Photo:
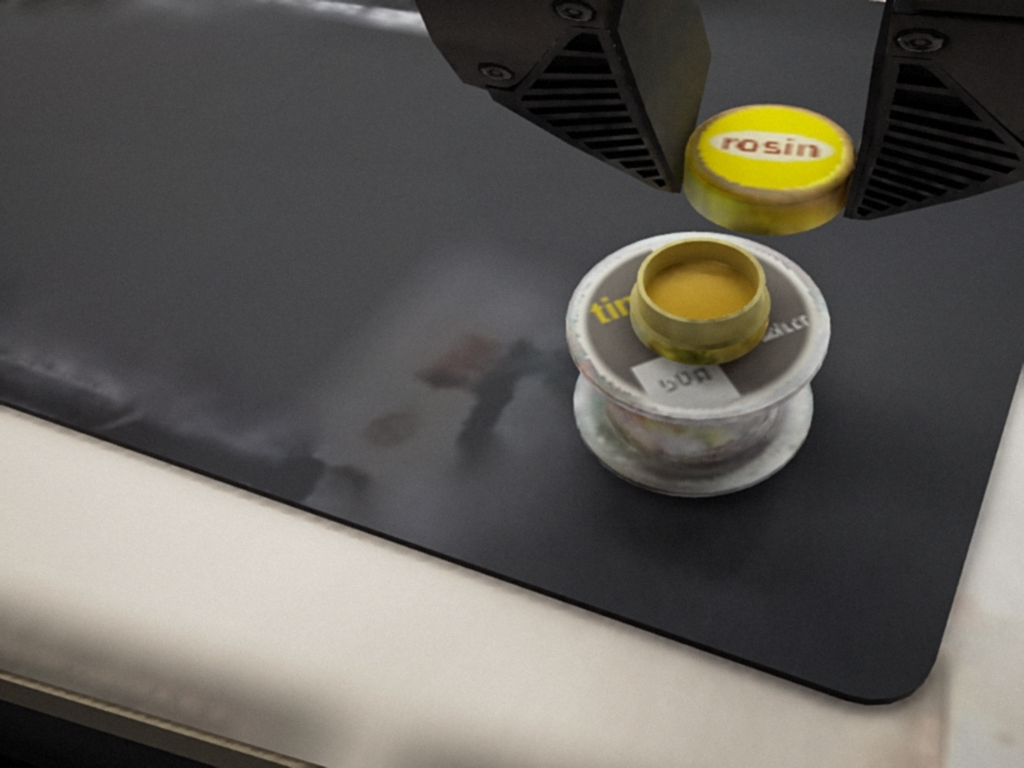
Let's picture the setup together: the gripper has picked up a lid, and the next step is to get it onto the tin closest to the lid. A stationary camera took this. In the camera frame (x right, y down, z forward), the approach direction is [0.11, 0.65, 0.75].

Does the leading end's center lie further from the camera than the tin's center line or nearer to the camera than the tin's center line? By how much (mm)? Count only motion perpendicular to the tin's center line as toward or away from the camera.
nearer, 2.9 mm
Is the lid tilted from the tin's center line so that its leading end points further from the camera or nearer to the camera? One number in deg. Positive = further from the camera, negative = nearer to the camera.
-0.9
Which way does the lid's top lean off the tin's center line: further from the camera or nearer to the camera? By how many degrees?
further, 0.9 degrees
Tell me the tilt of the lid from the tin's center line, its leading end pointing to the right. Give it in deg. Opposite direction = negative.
-0.7
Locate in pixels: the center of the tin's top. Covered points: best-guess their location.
(700, 278)
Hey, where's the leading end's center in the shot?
(765, 183)
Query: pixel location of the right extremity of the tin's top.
(766, 282)
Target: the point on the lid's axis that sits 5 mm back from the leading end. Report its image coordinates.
(768, 160)
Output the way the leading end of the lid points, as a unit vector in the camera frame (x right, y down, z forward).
[0.10, 0.66, 0.74]
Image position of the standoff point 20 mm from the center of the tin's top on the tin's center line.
(704, 203)
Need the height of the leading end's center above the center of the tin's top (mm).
27.4 mm
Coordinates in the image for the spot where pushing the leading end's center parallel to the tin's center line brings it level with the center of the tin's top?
(753, 290)
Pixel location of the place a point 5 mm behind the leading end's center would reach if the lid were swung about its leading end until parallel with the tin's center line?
(768, 161)
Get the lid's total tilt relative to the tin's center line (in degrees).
1.1 degrees
